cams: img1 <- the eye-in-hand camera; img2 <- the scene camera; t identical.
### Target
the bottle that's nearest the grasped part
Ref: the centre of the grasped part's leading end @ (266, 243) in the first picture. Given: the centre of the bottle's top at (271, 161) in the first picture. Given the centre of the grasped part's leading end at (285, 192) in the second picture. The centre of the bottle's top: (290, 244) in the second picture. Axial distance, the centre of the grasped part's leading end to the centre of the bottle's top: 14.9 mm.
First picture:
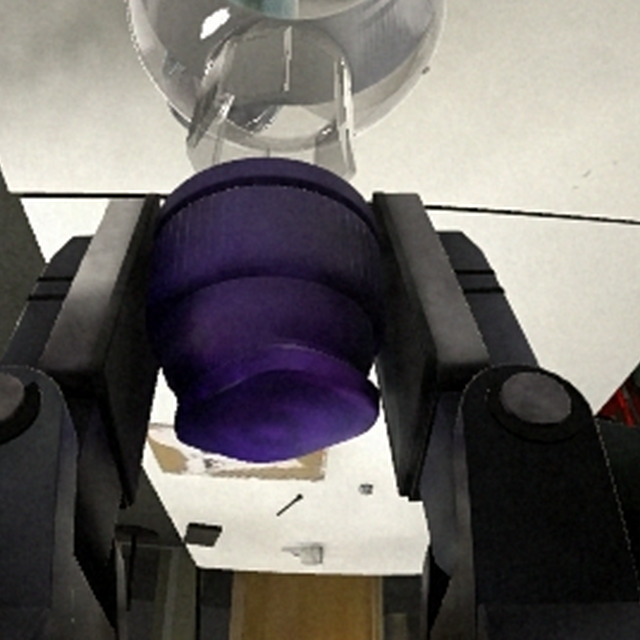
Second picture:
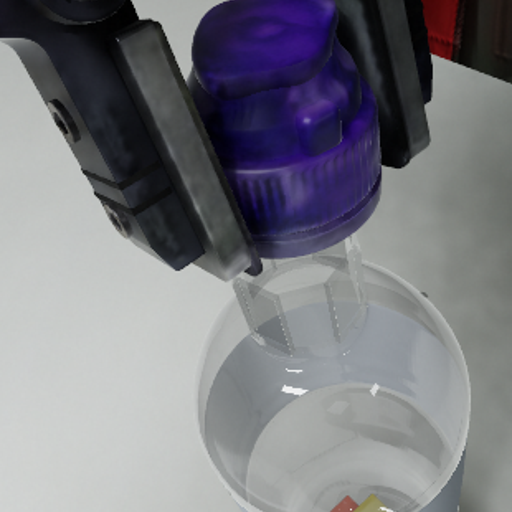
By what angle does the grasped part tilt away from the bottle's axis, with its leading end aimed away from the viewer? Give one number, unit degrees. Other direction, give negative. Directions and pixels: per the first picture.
0.9
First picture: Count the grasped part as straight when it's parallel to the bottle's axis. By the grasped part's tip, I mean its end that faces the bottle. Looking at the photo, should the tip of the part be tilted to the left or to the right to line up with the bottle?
To the right.
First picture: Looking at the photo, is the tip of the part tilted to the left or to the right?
To the left.
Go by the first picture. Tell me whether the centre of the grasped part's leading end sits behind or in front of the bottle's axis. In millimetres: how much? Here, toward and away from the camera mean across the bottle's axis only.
behind, 3 mm
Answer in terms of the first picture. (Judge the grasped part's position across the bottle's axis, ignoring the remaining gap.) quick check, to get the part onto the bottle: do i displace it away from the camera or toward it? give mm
toward the camera, 3 mm
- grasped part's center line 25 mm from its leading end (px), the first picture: (267, 401)
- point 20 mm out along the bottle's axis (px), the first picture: (262, 258)
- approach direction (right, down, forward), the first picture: [0.04, -0.78, 0.62]
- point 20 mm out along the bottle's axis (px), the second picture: (269, 163)
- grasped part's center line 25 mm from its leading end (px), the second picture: (261, 53)
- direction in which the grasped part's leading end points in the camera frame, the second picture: [0.17, 0.64, 0.75]
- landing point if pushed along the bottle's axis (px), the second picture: (299, 250)
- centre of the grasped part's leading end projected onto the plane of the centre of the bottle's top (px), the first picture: (272, 174)
